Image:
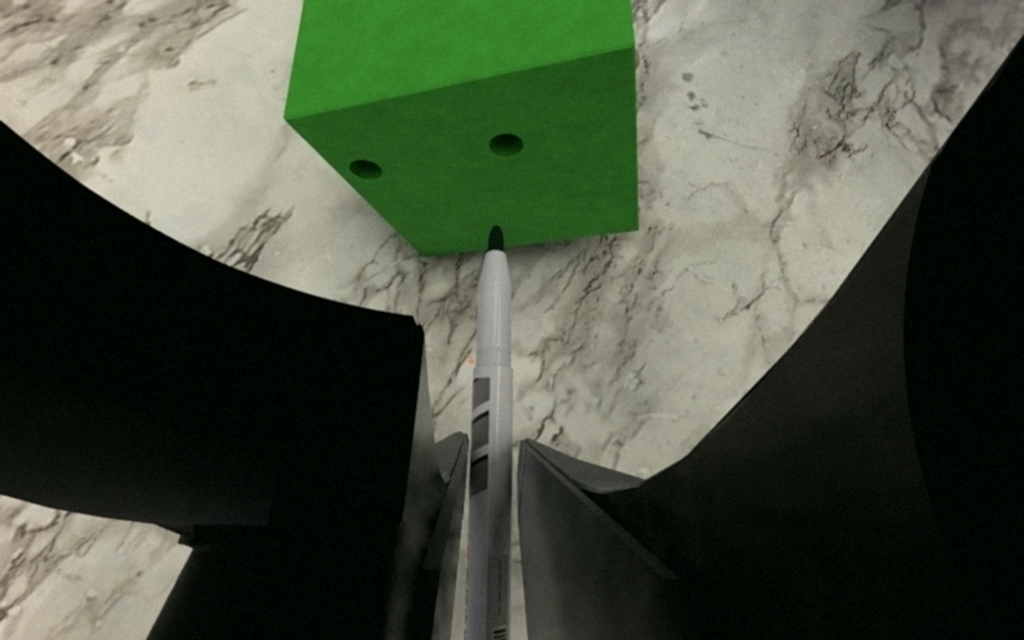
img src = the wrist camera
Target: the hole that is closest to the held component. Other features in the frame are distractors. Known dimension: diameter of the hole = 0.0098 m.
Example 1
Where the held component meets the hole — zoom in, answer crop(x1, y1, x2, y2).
crop(350, 80, 650, 380)
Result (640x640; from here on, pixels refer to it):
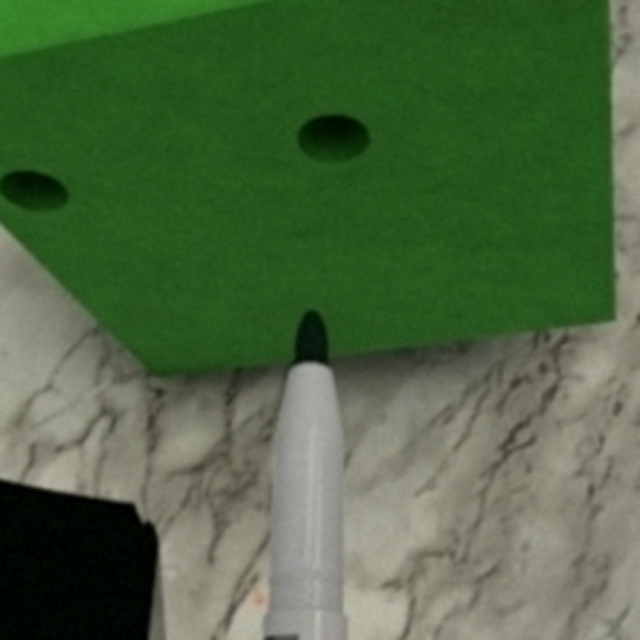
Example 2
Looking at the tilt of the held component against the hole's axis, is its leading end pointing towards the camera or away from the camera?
towards
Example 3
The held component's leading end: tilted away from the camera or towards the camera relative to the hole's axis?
towards
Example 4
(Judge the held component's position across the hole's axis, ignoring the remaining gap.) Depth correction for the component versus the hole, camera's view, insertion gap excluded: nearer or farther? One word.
nearer
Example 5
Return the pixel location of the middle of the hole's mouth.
(333, 139)
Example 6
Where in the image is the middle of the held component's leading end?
(312, 309)
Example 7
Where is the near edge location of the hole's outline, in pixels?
(333, 114)
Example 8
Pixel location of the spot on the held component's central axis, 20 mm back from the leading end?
(309, 455)
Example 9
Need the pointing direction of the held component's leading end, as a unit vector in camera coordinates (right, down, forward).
[0.01, -0.96, 0.27]
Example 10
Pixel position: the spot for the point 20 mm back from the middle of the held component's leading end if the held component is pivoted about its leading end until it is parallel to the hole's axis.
(311, 453)
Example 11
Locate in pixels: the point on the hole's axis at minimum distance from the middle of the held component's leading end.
(333, 293)
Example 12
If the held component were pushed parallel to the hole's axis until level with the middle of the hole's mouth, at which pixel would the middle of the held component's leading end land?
(313, 158)
